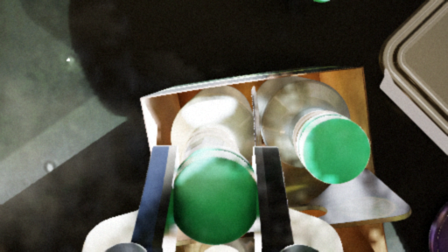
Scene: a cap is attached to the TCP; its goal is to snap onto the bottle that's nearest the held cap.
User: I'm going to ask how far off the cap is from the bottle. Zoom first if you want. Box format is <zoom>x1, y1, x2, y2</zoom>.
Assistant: <zoom>140, 122, 270, 252</zoom>
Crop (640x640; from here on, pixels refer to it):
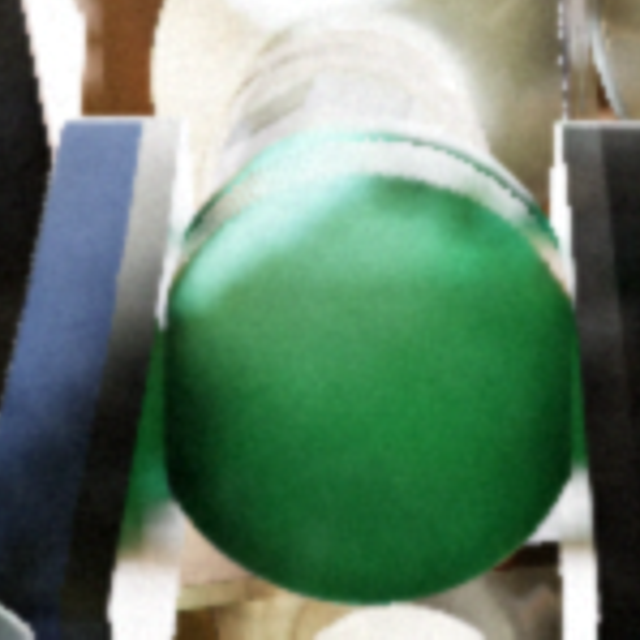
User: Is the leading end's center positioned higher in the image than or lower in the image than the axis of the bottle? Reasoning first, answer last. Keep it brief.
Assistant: Leading end at x=371, y=308, bottle at x=330, y=233
Gap along the axis ≈ 28.3 mm
Pushed straight on, it lands at x=388, y=200
Its miss has a component of 32.9 px up in the image
Scale that way ≈ 12.45 px/mm
Offset = 32.9 / 12.45 = 2.6 mm
Final answer: Higher
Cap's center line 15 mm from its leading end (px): x=367, y=385
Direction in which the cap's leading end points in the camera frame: [0.00, -0.15, 0.99]
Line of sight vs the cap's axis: 17°
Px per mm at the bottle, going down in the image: 12.4
